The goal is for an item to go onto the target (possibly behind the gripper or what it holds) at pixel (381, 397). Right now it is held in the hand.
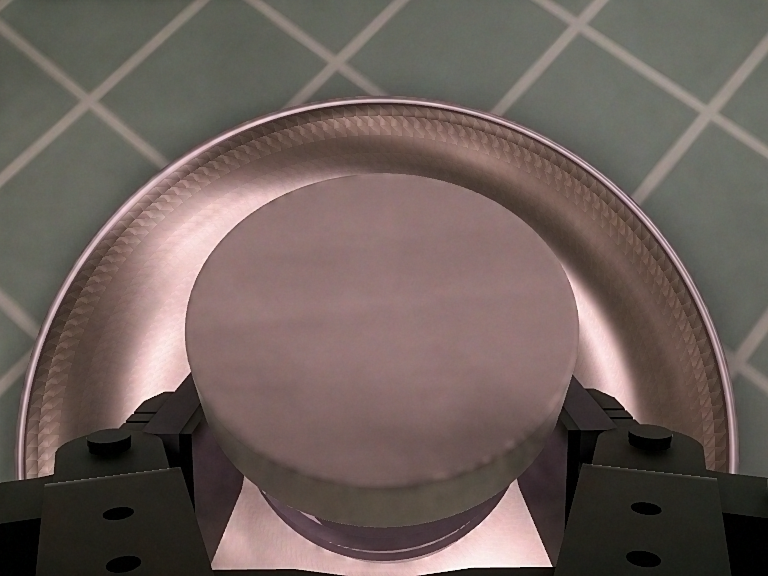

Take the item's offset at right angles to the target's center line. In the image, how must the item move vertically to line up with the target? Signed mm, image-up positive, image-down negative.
-4 mm
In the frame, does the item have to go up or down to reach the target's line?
It has to go down in the frame.
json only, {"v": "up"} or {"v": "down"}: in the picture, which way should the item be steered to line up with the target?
{"v": "down"}
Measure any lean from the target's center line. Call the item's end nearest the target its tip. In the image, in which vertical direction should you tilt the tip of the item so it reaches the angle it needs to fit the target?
Up
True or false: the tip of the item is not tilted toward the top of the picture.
True
